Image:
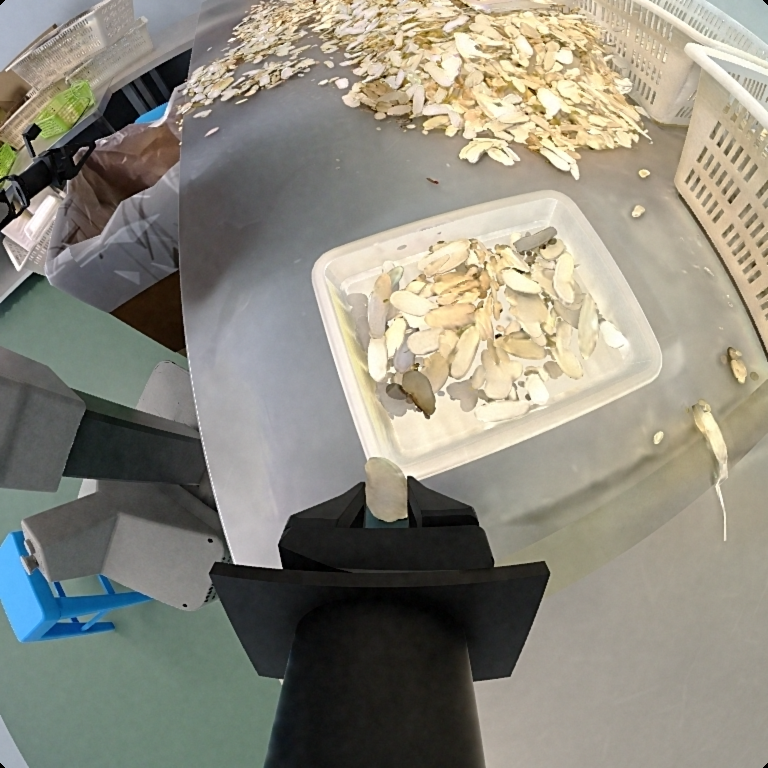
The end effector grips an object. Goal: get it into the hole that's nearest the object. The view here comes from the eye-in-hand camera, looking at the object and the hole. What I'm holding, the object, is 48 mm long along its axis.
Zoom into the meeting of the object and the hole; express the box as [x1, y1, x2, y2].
[340, 410, 470, 540]
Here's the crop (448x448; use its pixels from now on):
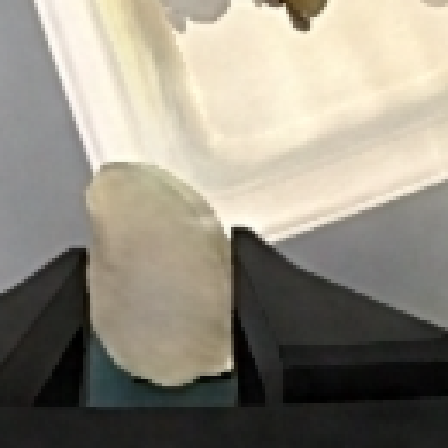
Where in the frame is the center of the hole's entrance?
[211, 373]
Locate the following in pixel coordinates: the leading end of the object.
[180, 382]
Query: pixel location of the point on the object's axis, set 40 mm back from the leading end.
[142, 201]
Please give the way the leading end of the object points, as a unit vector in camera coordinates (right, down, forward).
[0.15, 0.89, 0.43]
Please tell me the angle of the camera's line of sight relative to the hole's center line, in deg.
56 deg
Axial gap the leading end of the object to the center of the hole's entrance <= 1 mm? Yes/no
Yes
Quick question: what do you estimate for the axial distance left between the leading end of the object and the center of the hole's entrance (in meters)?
0.001 m
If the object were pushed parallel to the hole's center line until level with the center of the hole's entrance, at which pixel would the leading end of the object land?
[181, 387]
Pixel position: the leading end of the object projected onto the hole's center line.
[210, 369]
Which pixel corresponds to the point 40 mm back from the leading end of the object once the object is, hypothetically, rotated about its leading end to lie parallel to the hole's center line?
[140, 174]
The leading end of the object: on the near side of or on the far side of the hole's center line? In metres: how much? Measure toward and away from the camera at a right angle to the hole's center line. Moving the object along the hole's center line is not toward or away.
Near side, 0.002 m
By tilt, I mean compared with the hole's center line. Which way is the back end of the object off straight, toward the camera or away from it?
Toward the camera, by 12°.
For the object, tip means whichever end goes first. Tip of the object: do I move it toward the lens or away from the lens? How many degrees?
Toward the lens, 12°
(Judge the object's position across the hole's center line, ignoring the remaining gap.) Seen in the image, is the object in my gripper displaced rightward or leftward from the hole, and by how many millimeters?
Leftward, 5 mm
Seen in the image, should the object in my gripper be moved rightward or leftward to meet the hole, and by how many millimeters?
Rightward, 5 mm
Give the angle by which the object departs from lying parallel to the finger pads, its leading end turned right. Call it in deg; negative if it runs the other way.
+7
